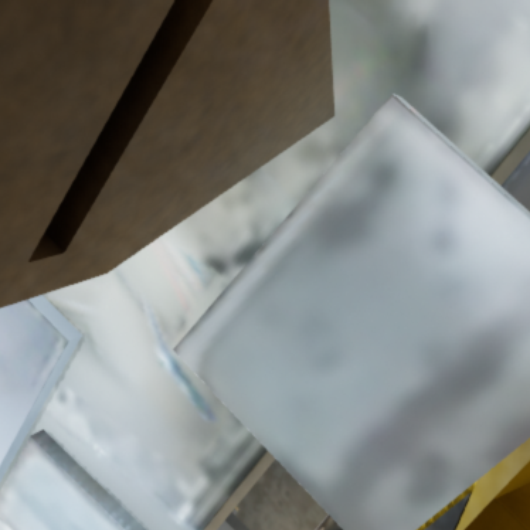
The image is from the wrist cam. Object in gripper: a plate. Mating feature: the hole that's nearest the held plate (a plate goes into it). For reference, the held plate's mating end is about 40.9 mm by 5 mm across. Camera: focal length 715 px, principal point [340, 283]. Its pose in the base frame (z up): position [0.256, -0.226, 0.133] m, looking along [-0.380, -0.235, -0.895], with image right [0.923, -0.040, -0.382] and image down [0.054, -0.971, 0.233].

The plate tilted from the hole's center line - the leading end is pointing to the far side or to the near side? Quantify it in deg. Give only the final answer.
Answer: 1° to the far side

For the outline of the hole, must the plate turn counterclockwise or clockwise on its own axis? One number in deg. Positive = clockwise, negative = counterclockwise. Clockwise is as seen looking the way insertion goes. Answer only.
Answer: -7

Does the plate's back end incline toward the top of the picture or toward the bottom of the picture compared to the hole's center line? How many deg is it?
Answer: 1° down

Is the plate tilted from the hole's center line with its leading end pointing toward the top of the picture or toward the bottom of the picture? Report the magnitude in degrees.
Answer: 1° up

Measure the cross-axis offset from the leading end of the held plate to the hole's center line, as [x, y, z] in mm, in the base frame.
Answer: [-1.5, -1.7, 5.1]

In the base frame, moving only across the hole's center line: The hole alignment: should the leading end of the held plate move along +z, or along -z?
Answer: +z

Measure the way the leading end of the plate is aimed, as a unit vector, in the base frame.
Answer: [-0.74, 0.67, -0.02]

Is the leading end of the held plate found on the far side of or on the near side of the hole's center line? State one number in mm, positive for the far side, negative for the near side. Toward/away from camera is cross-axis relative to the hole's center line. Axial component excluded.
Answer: 3.5

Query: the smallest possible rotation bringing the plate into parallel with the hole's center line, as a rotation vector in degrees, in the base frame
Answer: [1, 1, 0]

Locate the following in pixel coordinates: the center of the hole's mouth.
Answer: [120, 128]

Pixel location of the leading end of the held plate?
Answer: [279, 227]

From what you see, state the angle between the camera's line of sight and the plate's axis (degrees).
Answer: 75

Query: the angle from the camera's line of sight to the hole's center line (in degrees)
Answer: 62

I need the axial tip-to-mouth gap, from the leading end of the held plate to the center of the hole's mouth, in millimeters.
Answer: 20.8

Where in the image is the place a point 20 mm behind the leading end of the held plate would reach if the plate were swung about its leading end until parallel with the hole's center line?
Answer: [403, 346]

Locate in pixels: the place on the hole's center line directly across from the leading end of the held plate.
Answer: [247, 249]

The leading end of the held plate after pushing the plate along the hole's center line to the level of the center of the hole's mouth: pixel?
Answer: [157, 111]

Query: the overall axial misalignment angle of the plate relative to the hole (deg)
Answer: 1
